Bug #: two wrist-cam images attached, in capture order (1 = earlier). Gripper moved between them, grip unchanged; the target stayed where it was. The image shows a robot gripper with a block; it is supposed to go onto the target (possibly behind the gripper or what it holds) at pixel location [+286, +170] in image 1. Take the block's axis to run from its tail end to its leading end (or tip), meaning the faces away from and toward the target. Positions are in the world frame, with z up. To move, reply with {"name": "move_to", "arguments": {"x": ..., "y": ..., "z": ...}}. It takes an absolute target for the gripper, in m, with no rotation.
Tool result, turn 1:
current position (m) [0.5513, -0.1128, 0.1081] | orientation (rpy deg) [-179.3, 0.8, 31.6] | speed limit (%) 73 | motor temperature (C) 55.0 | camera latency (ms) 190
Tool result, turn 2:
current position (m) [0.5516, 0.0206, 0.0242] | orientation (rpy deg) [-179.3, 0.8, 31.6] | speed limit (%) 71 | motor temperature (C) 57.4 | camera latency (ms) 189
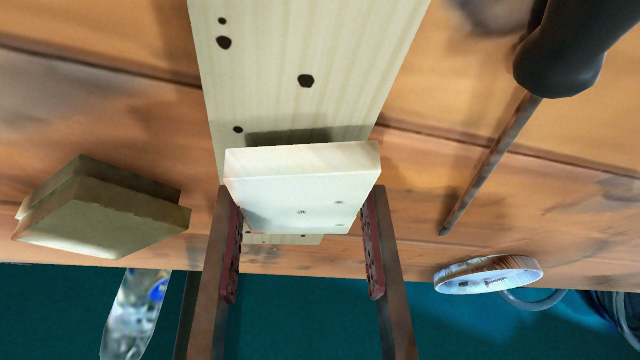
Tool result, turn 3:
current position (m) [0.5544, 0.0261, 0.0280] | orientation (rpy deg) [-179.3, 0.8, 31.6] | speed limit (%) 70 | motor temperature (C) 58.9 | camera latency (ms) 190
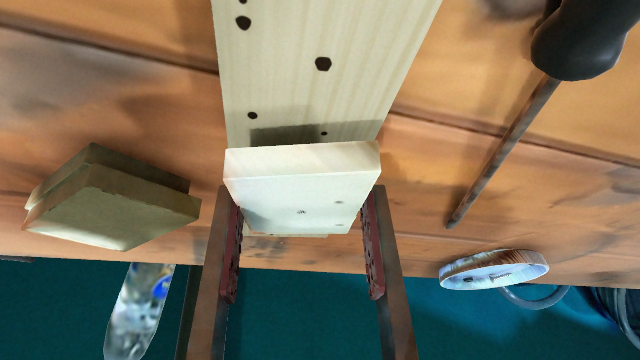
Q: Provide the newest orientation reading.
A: [-179.3, 0.8, 31.6]

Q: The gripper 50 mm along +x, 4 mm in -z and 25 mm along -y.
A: {"name": "move_to", "arguments": {"x": 0.6044, "y": 0.0011, "z": 0.0240}}

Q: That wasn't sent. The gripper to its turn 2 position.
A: {"name": "move_to", "arguments": {"x": 0.5516, "y": 0.0206, "z": 0.0242}}
